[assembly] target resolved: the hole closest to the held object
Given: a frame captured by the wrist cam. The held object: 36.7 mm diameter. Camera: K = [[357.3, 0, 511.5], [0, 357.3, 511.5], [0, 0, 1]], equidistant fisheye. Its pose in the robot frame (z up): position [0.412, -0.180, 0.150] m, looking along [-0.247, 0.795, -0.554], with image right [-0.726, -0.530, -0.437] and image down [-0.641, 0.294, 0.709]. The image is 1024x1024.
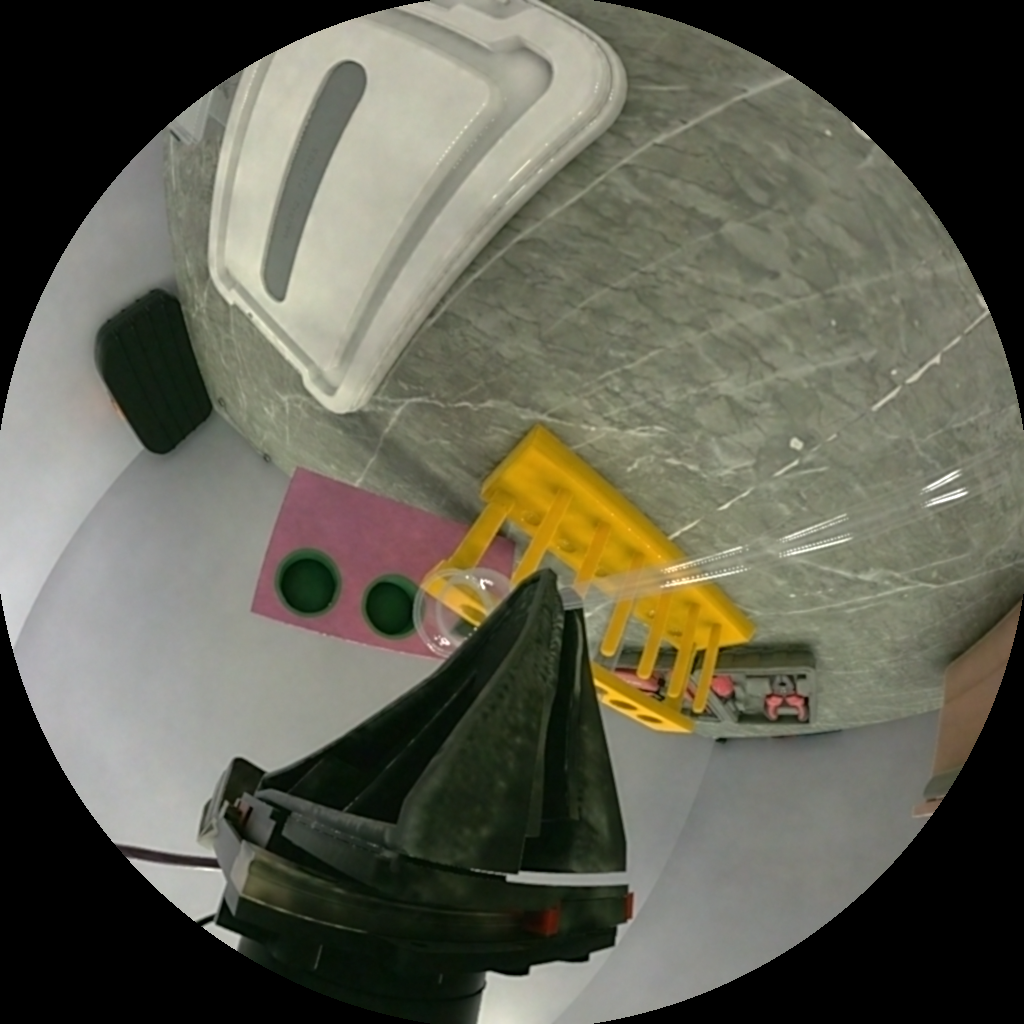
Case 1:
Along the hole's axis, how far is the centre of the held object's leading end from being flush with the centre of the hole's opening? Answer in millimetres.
Unclear from nearly end-on: about 86 to 112 mm. A side view would settle it.
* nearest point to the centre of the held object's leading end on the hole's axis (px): (455, 592)
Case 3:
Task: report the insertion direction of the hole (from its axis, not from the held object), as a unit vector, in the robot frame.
[0.00, 1.00, 0.00]
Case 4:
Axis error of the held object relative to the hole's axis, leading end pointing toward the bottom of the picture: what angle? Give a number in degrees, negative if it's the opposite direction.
+1
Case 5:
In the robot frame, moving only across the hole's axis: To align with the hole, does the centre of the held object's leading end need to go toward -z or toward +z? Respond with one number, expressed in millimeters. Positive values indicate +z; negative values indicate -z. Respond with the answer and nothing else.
-8.0
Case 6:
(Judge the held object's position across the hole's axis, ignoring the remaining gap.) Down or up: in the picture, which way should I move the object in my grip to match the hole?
up
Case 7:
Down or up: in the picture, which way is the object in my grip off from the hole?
down
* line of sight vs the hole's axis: 14 degrees
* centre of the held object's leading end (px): (454, 613)
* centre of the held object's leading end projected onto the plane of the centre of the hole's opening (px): (392, 619)
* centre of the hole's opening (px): (394, 606)
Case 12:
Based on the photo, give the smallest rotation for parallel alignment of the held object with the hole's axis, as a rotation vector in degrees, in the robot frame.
[-4, 0, 5]
